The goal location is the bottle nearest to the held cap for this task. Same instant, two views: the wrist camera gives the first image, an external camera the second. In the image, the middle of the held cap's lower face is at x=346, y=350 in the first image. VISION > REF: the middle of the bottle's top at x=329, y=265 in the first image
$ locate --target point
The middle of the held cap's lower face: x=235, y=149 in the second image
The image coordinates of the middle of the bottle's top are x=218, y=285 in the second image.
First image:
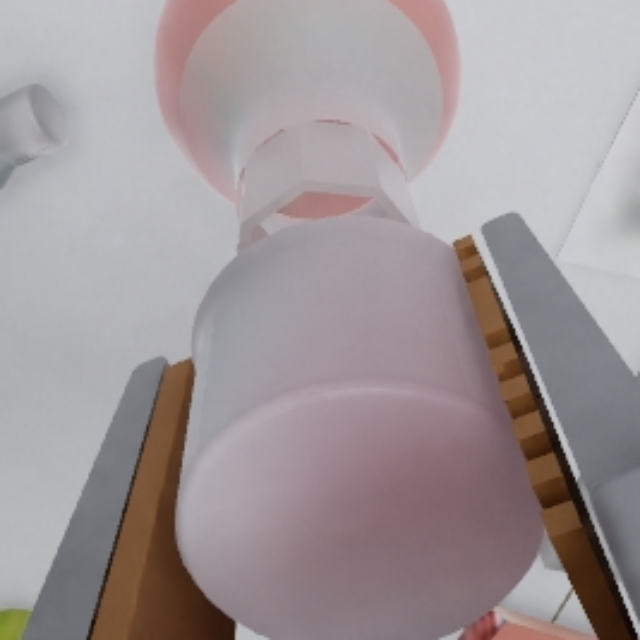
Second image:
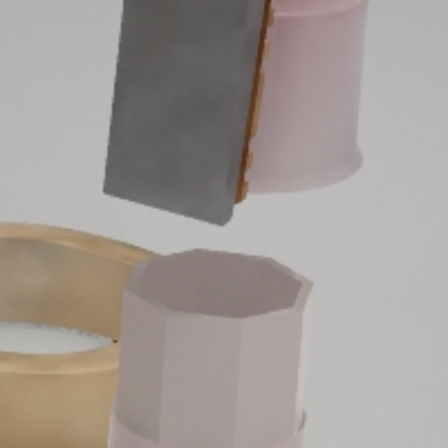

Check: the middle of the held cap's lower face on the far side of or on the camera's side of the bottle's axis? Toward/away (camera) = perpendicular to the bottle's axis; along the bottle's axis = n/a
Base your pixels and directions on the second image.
camera's side
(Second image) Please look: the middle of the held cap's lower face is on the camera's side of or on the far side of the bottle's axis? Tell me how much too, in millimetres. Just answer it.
camera's side, 1.8 mm
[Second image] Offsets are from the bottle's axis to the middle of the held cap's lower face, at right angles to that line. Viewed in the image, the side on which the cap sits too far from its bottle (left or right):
Right
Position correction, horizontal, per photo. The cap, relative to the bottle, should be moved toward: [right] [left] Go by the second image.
Left
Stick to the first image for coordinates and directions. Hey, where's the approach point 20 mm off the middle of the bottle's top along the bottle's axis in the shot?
x=340, y=372
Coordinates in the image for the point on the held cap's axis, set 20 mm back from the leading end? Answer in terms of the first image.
x=362, y=511
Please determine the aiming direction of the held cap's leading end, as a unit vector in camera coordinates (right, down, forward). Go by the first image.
[-0.03, -0.40, 0.92]
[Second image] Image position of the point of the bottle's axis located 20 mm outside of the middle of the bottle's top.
x=229, y=136
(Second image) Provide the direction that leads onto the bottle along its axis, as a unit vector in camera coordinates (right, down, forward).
[-0.08, 0.94, 0.34]
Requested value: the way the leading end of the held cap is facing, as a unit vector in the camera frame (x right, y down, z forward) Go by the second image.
[-0.08, 0.94, 0.33]
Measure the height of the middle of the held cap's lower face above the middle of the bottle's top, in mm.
19.0 mm
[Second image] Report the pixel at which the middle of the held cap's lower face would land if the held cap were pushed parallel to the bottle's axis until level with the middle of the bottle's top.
x=225, y=291
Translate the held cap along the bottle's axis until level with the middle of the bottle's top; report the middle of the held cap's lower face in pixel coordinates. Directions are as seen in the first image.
x=334, y=252
